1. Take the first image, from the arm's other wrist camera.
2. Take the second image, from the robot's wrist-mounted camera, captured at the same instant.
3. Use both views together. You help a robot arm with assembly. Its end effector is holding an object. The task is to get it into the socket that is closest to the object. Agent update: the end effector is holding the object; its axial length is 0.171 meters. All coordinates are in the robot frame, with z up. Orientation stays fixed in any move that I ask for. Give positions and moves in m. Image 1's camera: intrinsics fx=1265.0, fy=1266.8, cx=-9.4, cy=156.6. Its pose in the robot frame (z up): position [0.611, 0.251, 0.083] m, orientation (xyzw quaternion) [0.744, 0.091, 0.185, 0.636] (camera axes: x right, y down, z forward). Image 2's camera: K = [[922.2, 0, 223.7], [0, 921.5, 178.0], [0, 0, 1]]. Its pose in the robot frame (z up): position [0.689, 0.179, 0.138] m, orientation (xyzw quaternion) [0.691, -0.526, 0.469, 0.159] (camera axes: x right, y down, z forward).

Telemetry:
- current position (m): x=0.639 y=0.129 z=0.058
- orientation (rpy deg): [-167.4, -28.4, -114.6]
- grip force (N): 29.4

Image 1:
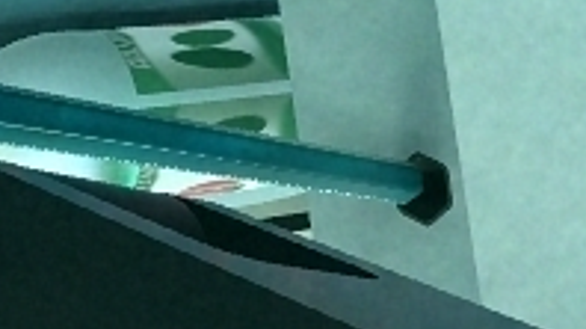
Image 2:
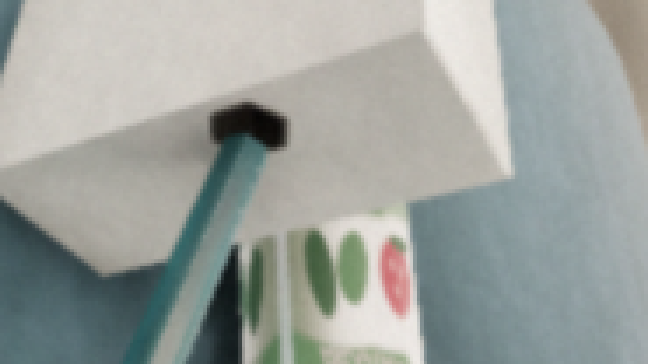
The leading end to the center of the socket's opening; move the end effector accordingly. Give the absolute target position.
x=0.641 y=0.131 z=0.060
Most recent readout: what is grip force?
29.4 N
